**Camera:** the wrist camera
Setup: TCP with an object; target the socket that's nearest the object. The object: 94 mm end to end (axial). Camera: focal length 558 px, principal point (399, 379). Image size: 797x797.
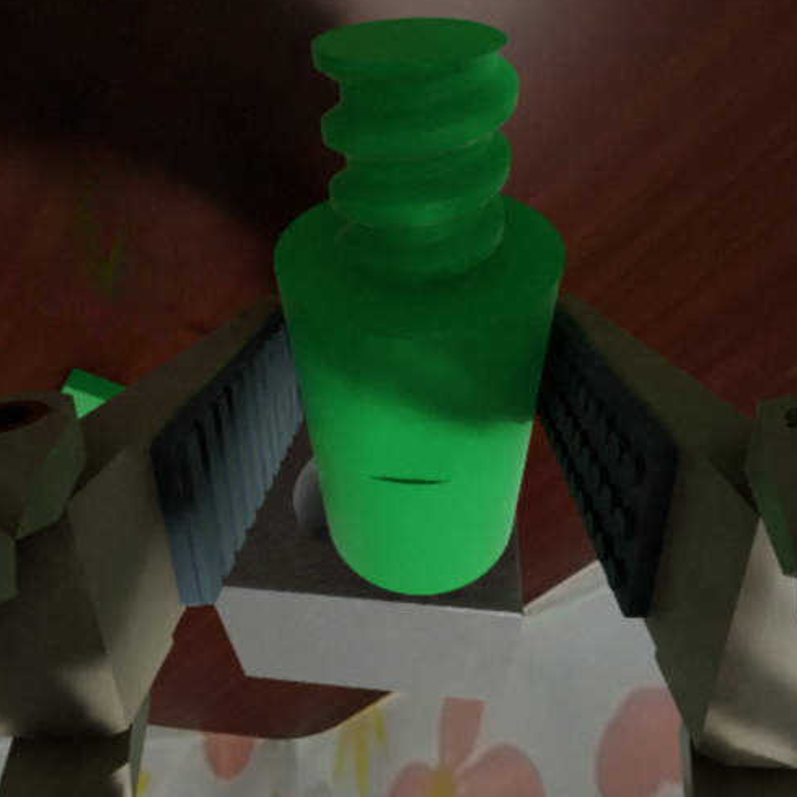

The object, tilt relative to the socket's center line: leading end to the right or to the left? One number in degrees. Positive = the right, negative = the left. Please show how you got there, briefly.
Leading end at (419, 506)
50 mm back along its center line: (418, 334)
If it were straight, that would be at (422, 324)
The difference has a component of 5.4 px to the left
At about 5.91 px/mm, that's 5.4 / 5.91 = 0.9 mm
Its tail end leans asin(0.9 / 50) = 1° that way, so its leading end points to the right
Answer: 1

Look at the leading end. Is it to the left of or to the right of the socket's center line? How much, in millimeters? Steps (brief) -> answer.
Leading end at (419, 506), socket at (368, 489)
Gap along the axis ≈ 34.8 mm
Pushed straight in, it lands at (418, 586)
Its miss has a component of 45.6 px to the right
Scale that way ≈ 3.43 px/mm
Offset = 45.6 / 3.43 = 13.3 mm
Answer: right, 13.3 mm

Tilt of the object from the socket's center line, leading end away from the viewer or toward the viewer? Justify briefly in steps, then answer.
Leading end at (419, 506)
50 mm back along its center line: (418, 334)
If it were straight, that would be at (422, 324)
The difference has a component of 9.3 px toward the viewer
At about 3.42 px/mm, that's 9.3 / 3.42 = 2.7 mm
Its tail end leans asin(2.7 / 50) = 3° that way, so its leading end points away from the viewer
Answer: away

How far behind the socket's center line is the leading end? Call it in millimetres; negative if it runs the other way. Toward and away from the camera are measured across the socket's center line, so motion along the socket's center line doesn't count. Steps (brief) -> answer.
Leading end at (419, 506), socket at (368, 489)
Gap along the axis ≈ 34.8 mm
Pushed straight in, it lands at (418, 586)
Its miss has a component of 98.6 px toward the viewer
Scale that way ≈ 2.93 px/mm
Offset = 98.6 / 2.93 = 33.7 mm
Answer: -33.7
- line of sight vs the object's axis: 34°
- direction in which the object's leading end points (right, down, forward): [0.03, 0.73, 0.68]
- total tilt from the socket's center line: 3°
